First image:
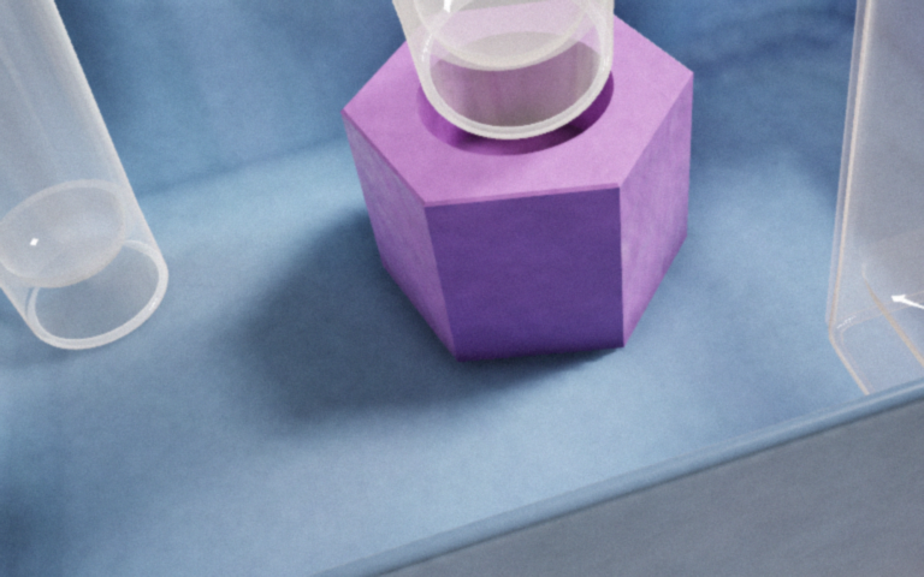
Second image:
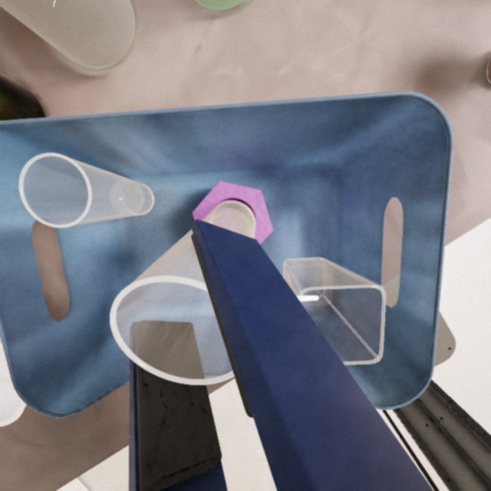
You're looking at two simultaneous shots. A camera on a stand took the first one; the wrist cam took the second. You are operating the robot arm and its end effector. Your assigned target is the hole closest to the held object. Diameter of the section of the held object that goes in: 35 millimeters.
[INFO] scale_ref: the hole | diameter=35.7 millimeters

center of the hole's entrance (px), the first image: (513, 89)
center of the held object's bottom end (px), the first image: (515, 59)
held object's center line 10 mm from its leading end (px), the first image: (509, 22)
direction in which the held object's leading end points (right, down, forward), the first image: [0.14, 0.41, 0.90]
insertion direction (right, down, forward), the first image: [0.13, 0.66, 0.74]
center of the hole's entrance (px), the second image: (232, 221)
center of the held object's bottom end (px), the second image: (232, 222)
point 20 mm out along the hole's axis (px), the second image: (230, 223)
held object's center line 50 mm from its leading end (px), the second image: (218, 255)
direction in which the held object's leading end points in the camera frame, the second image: [0.11, -0.43, 0.89]
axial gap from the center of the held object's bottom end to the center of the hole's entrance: 7 mm
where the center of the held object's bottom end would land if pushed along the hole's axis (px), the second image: (233, 222)
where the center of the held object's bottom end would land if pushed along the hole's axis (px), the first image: (518, 90)
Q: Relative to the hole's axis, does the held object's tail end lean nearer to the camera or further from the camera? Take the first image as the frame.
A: nearer
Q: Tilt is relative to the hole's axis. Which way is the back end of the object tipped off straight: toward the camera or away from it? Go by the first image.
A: The back end is tipped toward the camera.
